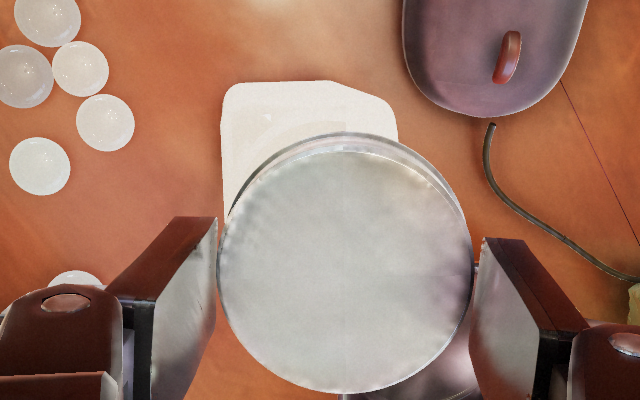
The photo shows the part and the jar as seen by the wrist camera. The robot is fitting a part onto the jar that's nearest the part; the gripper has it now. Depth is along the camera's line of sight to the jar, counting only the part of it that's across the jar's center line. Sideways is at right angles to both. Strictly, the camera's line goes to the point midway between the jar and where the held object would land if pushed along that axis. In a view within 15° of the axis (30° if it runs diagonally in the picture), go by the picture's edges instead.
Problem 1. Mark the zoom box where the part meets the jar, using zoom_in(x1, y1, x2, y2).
zoom_in(200, 0, 560, 360)
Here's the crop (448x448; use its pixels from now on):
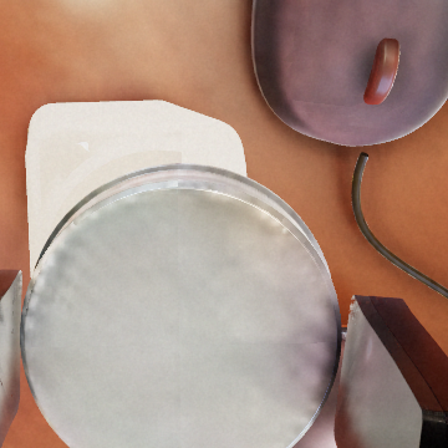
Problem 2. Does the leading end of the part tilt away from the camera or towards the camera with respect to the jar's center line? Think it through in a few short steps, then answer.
Leading end at (180, 316)
10 mm back along its center line: (180, 340)
If it were straight, that would be at (193, 340)
The difference has a component of 5.8 px towards the camera
At about 7.09 px/mm, that's 5.8 / 7.09 = 0.8 mm
Its rear end leans asin(0.8 / 10) = 5° that way, so its leading end points away from the camera
=> Away
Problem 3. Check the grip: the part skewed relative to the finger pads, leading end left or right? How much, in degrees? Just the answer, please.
0°
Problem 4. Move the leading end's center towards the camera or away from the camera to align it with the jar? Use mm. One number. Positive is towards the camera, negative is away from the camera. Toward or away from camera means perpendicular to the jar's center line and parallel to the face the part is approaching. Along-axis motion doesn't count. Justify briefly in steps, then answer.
Leading end at (180, 316), jar at (156, 263)
Gap along the axis ≈ 22.9 mm
Pushed straight on, it lands at (157, 273)
Its miss has a component of 9.5 px away from the camera
Scale that way ≈ 5.69 px/mm
Offset = 9.5 / 5.69 = 1.7 mm
=> 1.7
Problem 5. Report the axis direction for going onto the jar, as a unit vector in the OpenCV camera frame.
[-0.14, -0.24, 0.96]
